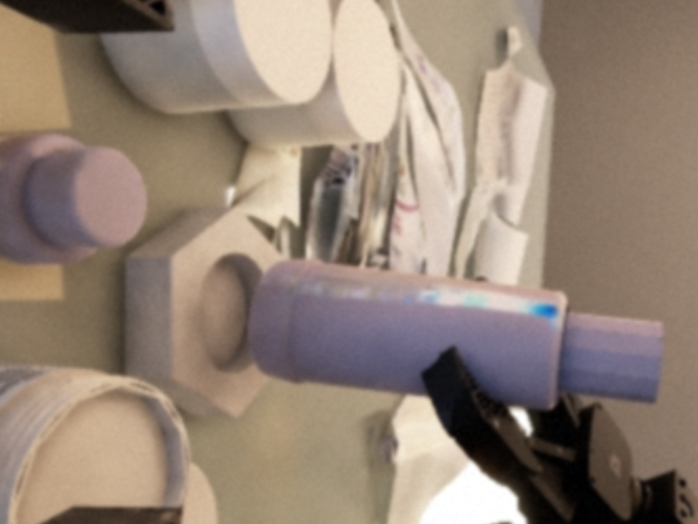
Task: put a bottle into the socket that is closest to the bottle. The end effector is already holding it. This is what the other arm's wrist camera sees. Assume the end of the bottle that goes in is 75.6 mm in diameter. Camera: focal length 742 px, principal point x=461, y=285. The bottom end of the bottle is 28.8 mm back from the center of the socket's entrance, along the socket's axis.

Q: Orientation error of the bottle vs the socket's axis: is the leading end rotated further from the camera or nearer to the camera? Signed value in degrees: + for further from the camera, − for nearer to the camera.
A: -9
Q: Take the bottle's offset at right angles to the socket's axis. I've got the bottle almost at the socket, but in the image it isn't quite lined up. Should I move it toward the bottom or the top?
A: top
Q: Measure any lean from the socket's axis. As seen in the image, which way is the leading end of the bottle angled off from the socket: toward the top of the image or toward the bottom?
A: top
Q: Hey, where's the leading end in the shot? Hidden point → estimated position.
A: x=272, y=317
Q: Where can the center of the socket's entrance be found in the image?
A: x=236, y=313
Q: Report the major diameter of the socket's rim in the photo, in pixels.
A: 121
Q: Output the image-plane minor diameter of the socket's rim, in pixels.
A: 75
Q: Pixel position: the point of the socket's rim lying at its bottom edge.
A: x=233, y=373
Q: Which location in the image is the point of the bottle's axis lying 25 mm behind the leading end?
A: x=310, y=321
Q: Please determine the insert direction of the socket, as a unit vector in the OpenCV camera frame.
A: [-0.94, -0.01, 0.33]
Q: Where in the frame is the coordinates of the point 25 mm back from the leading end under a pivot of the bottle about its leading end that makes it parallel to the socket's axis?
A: x=308, y=318
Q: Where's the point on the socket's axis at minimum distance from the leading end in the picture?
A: x=275, y=314
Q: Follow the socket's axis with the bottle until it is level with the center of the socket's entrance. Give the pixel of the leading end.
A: x=233, y=316
